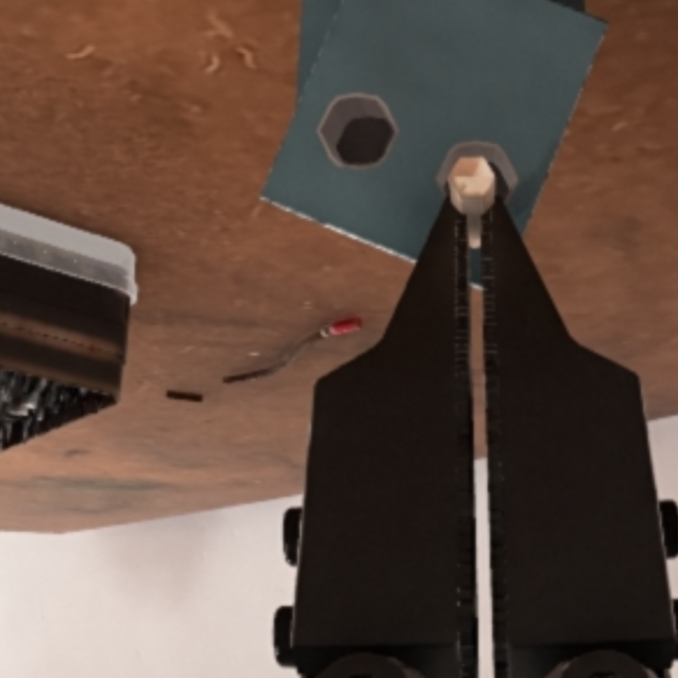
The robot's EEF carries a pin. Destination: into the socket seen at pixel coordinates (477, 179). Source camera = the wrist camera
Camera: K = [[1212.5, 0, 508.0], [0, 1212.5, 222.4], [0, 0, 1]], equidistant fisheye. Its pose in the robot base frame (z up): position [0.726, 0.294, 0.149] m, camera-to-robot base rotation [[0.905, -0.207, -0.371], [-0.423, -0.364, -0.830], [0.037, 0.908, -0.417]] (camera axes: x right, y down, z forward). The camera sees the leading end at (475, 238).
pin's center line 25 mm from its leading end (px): (472, 186)
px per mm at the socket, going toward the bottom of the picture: 7.9
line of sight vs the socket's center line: 5 deg
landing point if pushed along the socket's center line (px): (475, 240)
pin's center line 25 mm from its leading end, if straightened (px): (475, 227)
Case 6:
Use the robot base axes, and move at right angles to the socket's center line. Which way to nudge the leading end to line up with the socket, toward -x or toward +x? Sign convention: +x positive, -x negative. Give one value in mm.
+1.6
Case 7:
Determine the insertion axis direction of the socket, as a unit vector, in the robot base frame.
[-0.41, -0.84, -0.36]
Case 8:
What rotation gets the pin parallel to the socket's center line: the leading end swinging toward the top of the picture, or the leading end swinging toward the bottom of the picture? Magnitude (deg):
up, 10 deg
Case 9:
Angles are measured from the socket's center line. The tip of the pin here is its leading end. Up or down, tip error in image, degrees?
Down 10°
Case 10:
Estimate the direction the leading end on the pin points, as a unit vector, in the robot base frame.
[-0.42, -0.88, -0.20]
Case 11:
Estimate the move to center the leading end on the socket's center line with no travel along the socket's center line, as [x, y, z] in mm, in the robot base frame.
[1.6, 2.3, -7.1]
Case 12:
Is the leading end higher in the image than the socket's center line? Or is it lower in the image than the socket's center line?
lower
